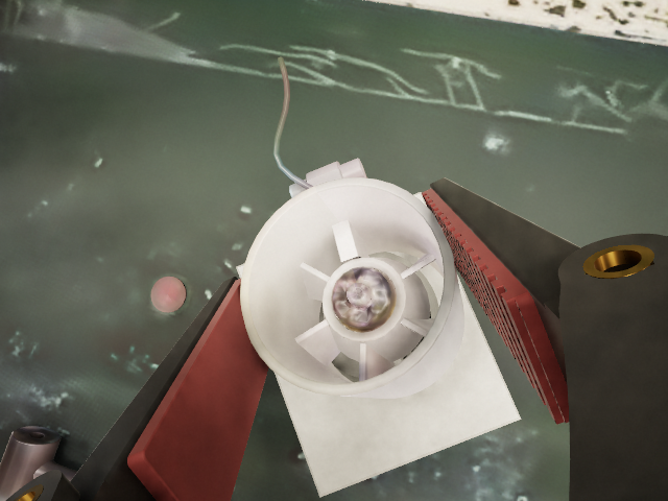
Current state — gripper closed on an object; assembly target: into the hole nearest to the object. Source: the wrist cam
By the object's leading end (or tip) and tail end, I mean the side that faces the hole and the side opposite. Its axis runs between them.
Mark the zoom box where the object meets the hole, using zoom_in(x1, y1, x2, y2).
zoom_in(250, 140, 520, 410)
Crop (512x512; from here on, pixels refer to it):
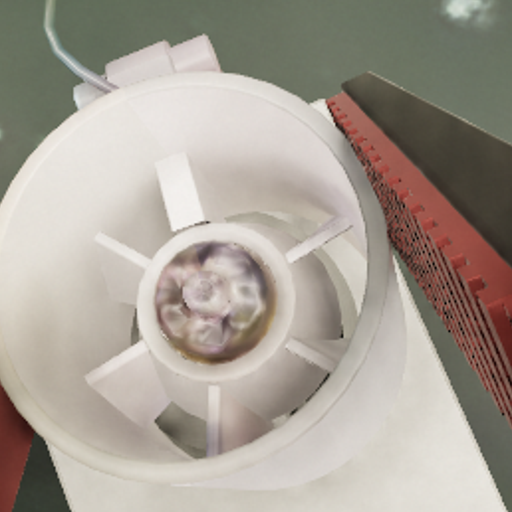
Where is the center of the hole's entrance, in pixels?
(227, 338)
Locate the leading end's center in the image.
(255, 337)
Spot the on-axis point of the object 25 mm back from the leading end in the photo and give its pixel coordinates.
(223, 309)
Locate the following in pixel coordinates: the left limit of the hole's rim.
(95, 338)
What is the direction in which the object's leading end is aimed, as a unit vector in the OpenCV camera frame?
[0.32, 0.32, 0.89]
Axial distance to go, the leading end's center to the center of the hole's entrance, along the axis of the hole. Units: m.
Unclear when looking along the axis: about 0.0180 to 0.0370 m. A side view would settle it.
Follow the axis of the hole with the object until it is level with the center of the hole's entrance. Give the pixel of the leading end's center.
(252, 334)
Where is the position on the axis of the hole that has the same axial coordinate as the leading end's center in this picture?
(227, 341)
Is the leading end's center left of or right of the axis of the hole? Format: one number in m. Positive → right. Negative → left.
0.0055
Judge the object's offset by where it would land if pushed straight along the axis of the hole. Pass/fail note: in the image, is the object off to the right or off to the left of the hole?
Off to the right
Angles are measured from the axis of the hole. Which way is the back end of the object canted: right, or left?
It's canted left.
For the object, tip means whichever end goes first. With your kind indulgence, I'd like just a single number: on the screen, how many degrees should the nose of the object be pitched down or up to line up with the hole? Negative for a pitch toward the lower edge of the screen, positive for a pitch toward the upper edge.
+12°
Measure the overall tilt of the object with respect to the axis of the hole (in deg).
19
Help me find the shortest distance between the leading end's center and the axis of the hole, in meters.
0.0056
